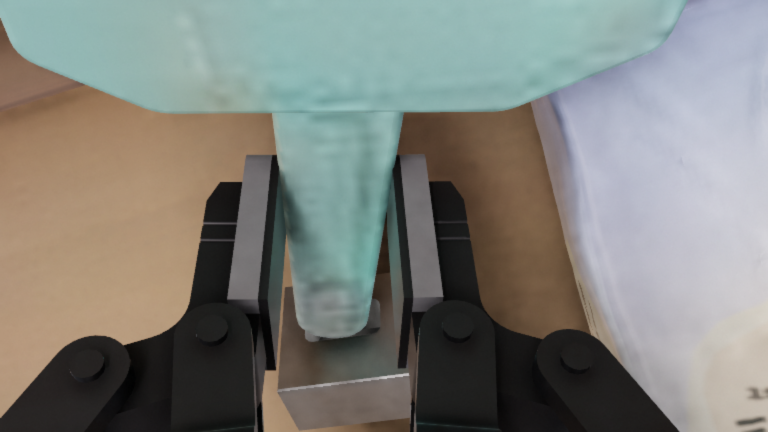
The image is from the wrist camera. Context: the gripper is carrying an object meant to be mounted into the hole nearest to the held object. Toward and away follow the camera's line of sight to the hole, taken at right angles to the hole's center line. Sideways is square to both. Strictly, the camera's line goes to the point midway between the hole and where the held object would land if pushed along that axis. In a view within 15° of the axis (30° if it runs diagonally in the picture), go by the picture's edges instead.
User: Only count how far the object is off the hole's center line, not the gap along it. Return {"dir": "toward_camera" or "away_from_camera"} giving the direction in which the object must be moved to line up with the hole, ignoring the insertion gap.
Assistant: {"dir": "away_from_camera"}
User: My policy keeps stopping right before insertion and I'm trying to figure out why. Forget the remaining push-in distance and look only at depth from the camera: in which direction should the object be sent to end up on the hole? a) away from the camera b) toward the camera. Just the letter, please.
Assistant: a
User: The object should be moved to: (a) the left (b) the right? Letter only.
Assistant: b
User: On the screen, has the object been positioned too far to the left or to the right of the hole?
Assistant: It has been positioned too far to the left.
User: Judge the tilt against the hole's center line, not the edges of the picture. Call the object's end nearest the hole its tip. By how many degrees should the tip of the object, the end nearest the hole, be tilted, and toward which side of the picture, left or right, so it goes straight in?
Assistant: 12° to the right
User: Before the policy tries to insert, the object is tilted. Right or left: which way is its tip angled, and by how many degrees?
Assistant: Left, 12 degrees
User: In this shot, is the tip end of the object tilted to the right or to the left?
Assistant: It's tilted to the left.
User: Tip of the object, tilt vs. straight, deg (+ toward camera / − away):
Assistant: -9°
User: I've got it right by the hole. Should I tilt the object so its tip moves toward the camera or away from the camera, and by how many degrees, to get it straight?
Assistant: Tip toward the camera, 9°
